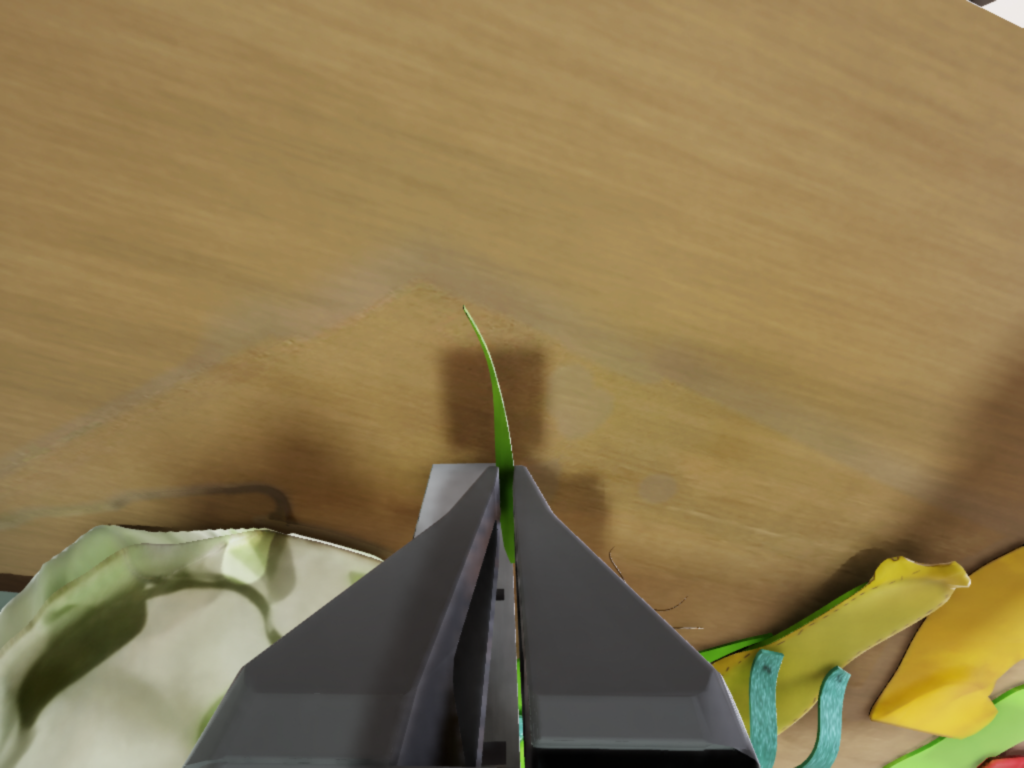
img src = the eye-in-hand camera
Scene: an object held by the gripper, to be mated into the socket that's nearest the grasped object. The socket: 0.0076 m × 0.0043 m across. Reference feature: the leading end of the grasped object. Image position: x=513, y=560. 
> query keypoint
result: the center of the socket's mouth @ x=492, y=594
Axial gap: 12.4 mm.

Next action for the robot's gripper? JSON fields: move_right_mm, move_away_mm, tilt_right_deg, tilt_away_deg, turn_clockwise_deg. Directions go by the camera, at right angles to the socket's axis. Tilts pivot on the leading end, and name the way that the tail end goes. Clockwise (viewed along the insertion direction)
{"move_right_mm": -6.9, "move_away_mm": -2.1, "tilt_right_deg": 5, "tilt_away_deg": 1, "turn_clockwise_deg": -1}
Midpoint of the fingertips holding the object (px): x=507, y=483
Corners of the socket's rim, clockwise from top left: x=481, y=589, x=504, y=588, x=504, y=600, x=480, y=600
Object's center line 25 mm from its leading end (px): x=506, y=498
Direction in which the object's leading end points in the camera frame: [0.09, 0.91, 0.41]
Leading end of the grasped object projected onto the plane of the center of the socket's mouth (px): x=513, y=588
